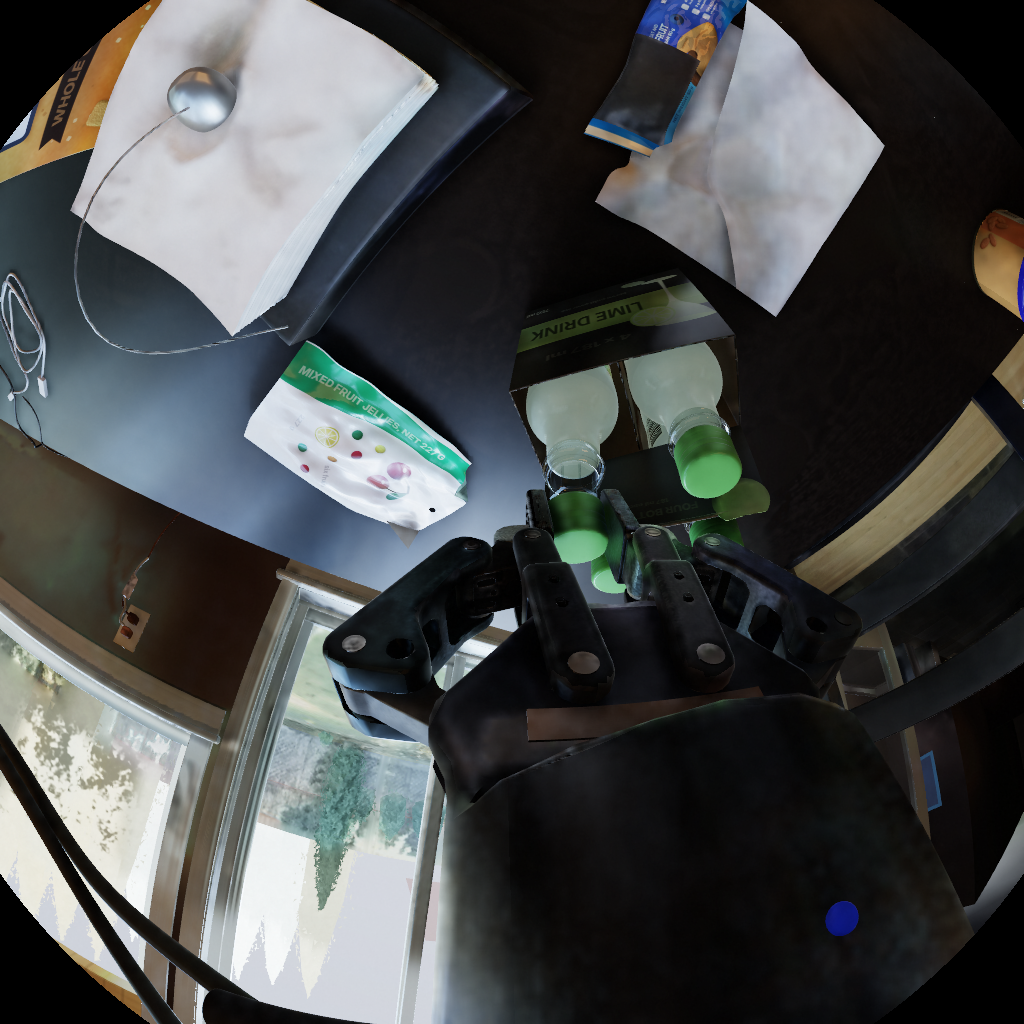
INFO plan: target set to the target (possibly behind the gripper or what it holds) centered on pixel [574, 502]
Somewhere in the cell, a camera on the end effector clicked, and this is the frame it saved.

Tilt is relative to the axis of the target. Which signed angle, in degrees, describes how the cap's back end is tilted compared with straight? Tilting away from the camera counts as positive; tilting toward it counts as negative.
+5°
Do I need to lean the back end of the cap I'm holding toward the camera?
Yes.
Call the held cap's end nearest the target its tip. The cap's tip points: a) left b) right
a
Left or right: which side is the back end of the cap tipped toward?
Right
